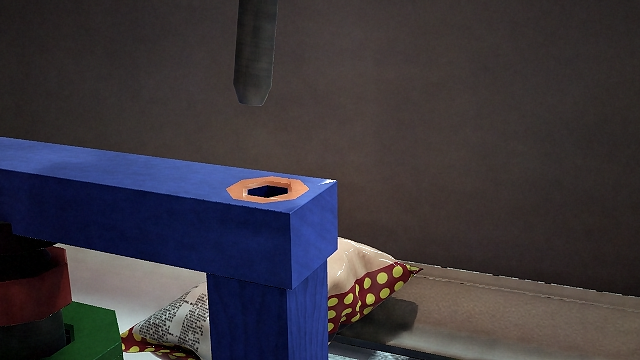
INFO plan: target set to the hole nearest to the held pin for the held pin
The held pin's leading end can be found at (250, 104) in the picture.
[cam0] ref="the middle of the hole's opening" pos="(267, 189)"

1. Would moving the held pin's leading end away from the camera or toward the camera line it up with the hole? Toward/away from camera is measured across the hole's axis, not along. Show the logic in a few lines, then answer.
Lower end at (250, 104), hole at (267, 189)
Gap along the axis ≈ 26.1 mm
Pushed straight in, it lands at (254, 197)
Its miss has a component of 8.3 px toward the camera
Scale that way ≈ 1.15 px/mm
Offset = 8.3 / 1.15 = 7.2 mm
Final answer: Away
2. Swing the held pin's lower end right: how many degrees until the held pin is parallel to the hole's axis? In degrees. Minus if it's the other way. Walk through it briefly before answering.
Lower end at (250, 104)
20 mm back along its center line: (256, 26)
If it were straight, that would be at (247, 26)
The difference has a component of 9.0 px right
At about 3.93 px/mm, that's 9.0 / 3.93 = 2.3 mm
Its back end leans asin(2.3 / 20) = 7° that way, so its lower end points left
Final answer: 7
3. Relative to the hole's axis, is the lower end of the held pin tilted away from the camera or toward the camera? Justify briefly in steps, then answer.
If it were straight, the held pin would be seen about 78° from end-on
It's seen about 82° from end-on
Its back end leans 82 - 78 = 4° away from the camera, so its lower end points toward the camera
Final answer: Toward
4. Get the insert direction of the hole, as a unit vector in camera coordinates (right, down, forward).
[0.01, 0.95, 0.31]
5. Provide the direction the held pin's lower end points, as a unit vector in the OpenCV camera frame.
[-0.10, 0.97, 0.23]
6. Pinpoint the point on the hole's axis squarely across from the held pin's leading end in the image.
(264, 98)
